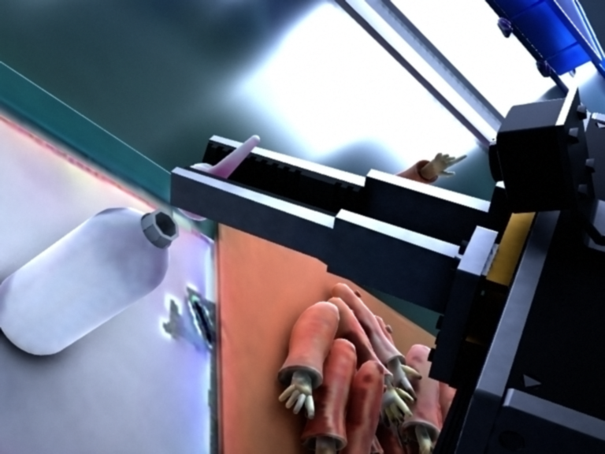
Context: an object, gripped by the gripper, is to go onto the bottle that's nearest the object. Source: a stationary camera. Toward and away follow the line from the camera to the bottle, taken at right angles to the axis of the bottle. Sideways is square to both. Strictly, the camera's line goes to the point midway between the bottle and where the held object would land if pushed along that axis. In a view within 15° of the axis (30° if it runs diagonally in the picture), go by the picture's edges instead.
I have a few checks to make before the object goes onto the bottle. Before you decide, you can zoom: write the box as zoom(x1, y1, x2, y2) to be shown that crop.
zoom(100, 60, 330, 290)
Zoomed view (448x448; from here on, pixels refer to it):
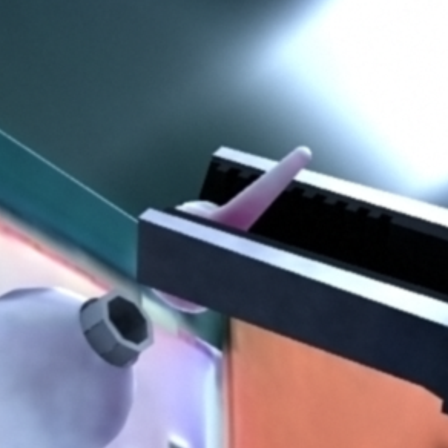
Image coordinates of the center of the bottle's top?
[127, 320]
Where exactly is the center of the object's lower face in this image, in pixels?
[175, 274]
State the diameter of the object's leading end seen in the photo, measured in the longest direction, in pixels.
97
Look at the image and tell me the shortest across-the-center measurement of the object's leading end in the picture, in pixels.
54
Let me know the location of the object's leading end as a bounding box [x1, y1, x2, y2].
[136, 235, 213, 314]
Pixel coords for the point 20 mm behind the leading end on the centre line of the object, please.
[247, 206]
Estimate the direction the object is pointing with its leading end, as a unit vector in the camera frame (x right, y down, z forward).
[-0.67, 0.55, 0.50]
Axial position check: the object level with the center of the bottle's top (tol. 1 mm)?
no
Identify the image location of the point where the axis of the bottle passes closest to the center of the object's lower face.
[179, 284]
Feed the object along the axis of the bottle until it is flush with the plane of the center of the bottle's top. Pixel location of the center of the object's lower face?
[123, 311]
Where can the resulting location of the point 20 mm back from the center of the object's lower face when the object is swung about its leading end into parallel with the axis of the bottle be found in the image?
[257, 216]
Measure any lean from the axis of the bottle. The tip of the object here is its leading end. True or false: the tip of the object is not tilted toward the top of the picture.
True
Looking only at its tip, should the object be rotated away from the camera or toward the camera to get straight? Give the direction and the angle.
Toward the camera, 2°
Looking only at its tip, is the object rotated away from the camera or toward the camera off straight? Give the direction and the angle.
Away from the camera, 2°
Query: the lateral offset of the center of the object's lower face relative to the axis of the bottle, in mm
2
